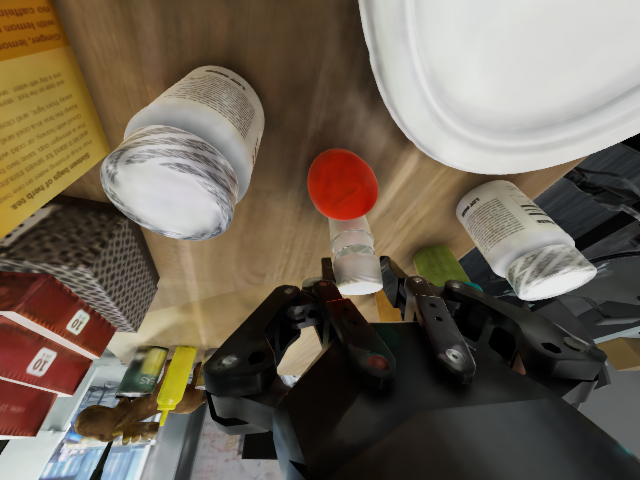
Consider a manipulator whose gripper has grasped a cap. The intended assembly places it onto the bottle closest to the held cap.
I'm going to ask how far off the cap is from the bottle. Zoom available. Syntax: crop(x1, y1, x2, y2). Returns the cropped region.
crop(320, 210, 420, 310)
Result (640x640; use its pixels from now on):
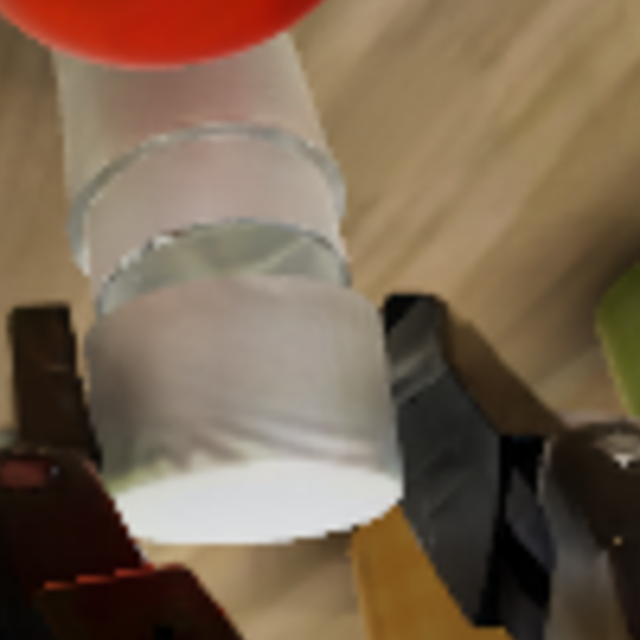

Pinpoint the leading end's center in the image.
x=229, y=334

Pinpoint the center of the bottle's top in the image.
x=222, y=303

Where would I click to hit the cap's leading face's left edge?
x=82, y=350

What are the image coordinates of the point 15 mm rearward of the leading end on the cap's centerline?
x=244, y=466

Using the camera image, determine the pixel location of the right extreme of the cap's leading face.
x=382, y=318

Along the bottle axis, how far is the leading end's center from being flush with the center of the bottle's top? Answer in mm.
5.8 mm

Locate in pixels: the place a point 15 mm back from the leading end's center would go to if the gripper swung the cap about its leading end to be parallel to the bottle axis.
x=251, y=451

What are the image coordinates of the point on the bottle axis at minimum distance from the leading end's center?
x=230, y=344

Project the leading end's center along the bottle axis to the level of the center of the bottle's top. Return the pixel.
x=221, y=293

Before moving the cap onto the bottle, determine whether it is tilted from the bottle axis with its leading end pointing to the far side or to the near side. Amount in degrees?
14 deg to the near side

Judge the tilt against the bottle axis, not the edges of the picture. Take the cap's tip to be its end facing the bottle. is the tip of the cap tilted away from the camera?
no
